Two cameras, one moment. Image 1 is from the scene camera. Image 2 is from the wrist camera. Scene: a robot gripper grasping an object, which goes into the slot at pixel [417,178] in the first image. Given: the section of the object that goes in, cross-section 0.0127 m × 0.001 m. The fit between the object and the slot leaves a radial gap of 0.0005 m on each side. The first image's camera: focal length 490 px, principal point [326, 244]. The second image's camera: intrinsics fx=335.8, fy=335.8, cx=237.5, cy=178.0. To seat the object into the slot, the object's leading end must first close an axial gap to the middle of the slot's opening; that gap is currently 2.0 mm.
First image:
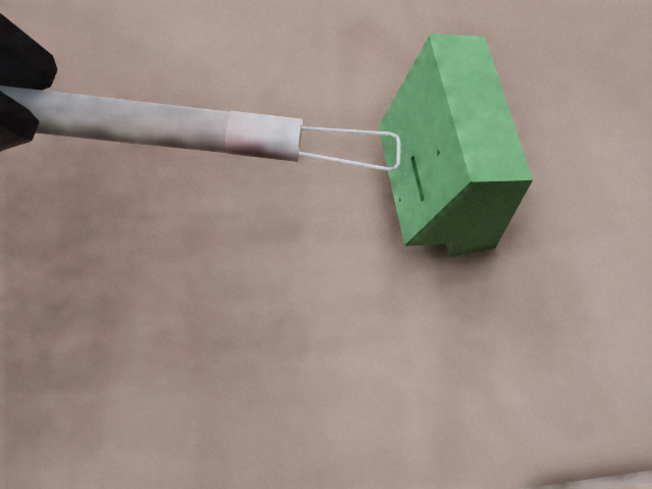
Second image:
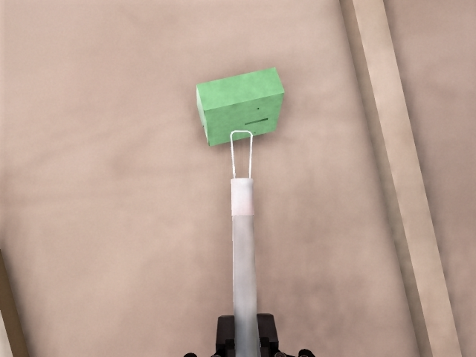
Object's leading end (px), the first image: [400, 152]
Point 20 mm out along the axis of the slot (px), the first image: [347, 180]
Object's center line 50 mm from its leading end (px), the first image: [223, 133]
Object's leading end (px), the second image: [241, 130]
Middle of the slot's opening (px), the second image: [256, 121]
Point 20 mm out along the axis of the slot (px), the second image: [266, 152]
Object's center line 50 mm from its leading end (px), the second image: [243, 218]
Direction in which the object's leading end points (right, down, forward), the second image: [-0.02, -0.98, 0.20]
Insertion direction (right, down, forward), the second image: [-0.27, -0.90, 0.34]
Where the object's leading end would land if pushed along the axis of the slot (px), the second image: [240, 127]
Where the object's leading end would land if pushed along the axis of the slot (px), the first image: [407, 152]
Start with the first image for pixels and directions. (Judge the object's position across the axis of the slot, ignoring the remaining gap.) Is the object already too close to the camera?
No
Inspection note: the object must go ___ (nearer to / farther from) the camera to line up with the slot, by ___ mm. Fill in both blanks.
Nearer to, 6.6 mm
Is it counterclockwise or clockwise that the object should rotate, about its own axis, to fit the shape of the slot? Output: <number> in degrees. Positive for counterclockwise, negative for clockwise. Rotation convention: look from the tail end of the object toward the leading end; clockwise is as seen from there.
+1
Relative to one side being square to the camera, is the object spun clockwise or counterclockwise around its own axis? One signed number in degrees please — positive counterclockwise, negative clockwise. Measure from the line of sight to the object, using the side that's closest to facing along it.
+33
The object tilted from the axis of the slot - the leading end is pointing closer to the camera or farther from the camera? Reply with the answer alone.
Closer
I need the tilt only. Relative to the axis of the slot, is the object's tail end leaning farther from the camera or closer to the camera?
Farther
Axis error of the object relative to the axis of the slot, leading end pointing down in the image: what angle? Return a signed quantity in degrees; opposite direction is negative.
+7
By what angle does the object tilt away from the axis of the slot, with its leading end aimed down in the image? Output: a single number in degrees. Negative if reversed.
+7
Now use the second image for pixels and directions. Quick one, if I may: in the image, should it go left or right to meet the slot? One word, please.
right
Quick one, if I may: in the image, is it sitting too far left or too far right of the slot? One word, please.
left
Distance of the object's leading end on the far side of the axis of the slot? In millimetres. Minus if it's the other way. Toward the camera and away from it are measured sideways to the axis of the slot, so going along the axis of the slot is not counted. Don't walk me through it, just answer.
+0.2
